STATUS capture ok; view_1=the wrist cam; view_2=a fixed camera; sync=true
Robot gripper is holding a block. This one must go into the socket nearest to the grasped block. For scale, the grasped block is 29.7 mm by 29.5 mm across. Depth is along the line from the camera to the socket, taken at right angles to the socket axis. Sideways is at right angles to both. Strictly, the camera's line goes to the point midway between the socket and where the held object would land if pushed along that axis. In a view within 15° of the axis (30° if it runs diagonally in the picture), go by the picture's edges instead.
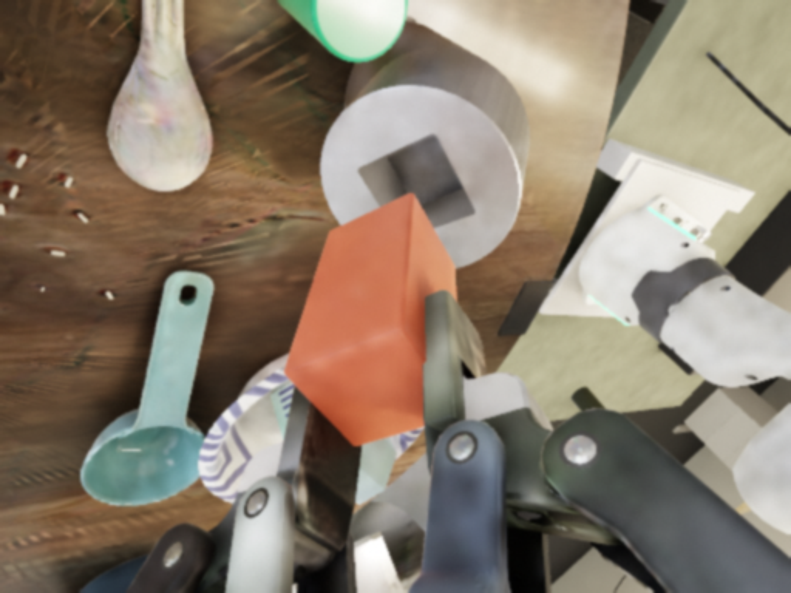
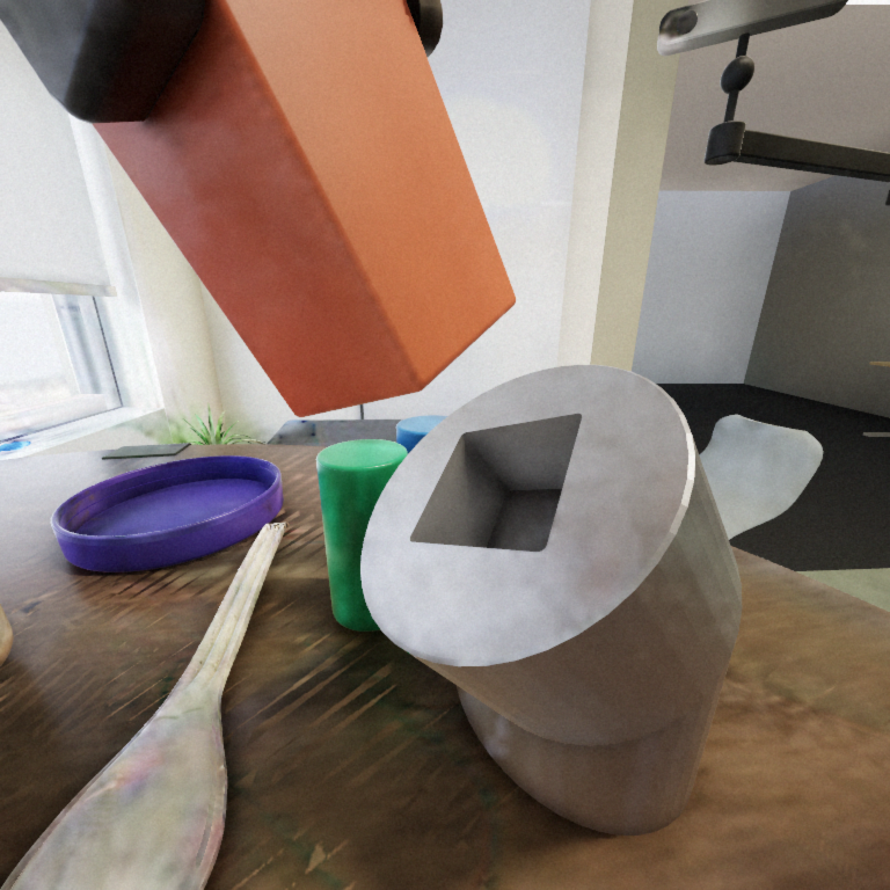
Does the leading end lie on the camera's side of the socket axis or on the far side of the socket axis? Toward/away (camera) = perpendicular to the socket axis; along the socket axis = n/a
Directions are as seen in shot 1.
Far side

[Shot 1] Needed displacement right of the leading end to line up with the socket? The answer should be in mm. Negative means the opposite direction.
-1

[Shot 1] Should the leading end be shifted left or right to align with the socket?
Left

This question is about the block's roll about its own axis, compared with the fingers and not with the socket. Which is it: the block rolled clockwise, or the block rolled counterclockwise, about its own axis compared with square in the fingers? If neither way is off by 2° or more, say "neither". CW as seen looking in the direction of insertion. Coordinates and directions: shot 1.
neither

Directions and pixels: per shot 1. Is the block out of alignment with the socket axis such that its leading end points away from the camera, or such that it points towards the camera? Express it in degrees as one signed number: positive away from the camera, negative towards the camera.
8

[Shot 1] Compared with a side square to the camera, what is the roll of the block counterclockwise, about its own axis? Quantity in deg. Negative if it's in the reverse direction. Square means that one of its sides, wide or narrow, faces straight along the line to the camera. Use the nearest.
35

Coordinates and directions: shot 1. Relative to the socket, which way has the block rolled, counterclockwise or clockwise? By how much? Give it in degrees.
1° clockwise

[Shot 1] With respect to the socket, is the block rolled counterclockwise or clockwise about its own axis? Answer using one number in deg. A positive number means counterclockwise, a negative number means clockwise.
-1
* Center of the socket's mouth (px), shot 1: x=416, y=191
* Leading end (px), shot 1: x=393, y=248
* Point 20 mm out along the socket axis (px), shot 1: x=401, y=221
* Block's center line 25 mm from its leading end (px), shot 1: x=386, y=298
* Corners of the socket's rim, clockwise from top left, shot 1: x=355, y=168, x=434, y=132, x=476, y=213, x=400, y=240
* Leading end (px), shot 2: x=407, y=362
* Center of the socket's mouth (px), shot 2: x=493, y=478
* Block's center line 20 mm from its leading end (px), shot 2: x=341, y=237
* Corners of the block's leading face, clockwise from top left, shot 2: x=295, y=421, x=399, y=344, x=521, y=302, x=422, y=394
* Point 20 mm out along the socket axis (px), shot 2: x=440, y=410
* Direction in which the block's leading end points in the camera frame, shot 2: [0.43, 0.81, 0.41]
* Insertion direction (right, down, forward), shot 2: [0.55, 0.67, 0.50]
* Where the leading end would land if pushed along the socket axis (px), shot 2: x=500, y=482
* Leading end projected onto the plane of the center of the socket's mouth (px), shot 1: x=416, y=197

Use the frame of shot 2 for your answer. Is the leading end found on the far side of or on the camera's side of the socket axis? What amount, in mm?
2 mm to the camera's side

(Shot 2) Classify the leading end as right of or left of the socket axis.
Right

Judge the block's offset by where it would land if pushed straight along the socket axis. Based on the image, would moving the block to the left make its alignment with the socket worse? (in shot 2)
No
